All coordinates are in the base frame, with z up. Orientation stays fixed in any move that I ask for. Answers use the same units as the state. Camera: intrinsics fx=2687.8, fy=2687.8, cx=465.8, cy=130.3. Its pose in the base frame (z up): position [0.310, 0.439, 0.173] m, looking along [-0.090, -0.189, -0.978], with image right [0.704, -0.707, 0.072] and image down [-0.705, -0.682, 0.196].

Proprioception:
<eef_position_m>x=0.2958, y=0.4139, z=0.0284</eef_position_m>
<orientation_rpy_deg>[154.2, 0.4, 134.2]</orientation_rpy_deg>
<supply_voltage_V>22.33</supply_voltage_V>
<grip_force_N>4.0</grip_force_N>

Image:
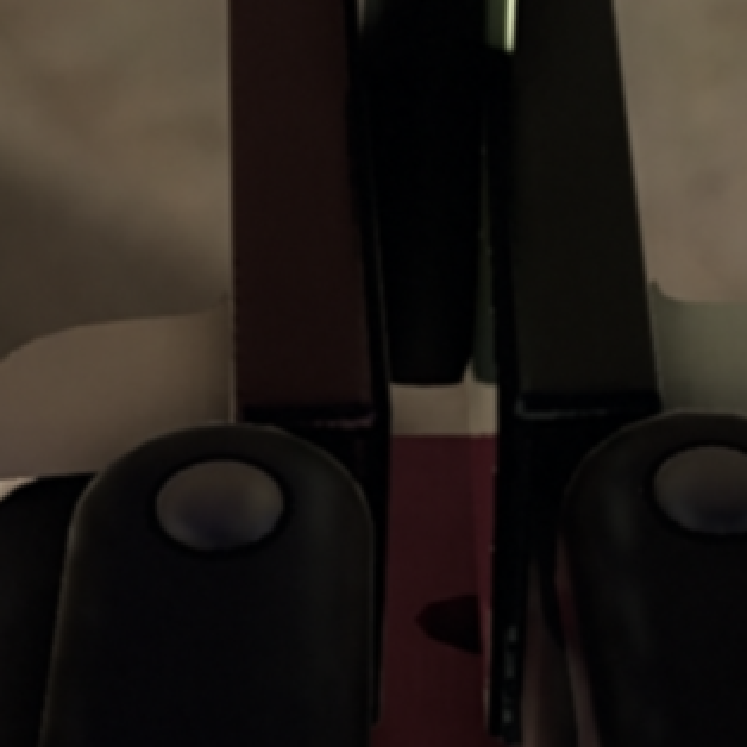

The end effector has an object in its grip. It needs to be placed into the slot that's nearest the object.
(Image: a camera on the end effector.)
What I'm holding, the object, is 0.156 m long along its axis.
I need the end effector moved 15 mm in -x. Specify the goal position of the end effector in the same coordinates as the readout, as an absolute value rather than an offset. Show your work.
Now at x=0.2958, y=0.4139, z=0.0284
Move by x=-0.0150, y=0.0000, z=0.0000
x: 0.2958 - 0.0150 = 0.2808
y: 0.4139 + 0.0000 = 0.4139
z: 0.0284 + 0.0000 = 0.0284
So: x=0.2808, y=0.4139, z=0.0284
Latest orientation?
[154.2, 0.4, 134.2]
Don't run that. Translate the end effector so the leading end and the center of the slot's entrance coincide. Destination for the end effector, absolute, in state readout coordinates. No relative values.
x=0.2882, y=0.3978, z=0.0211
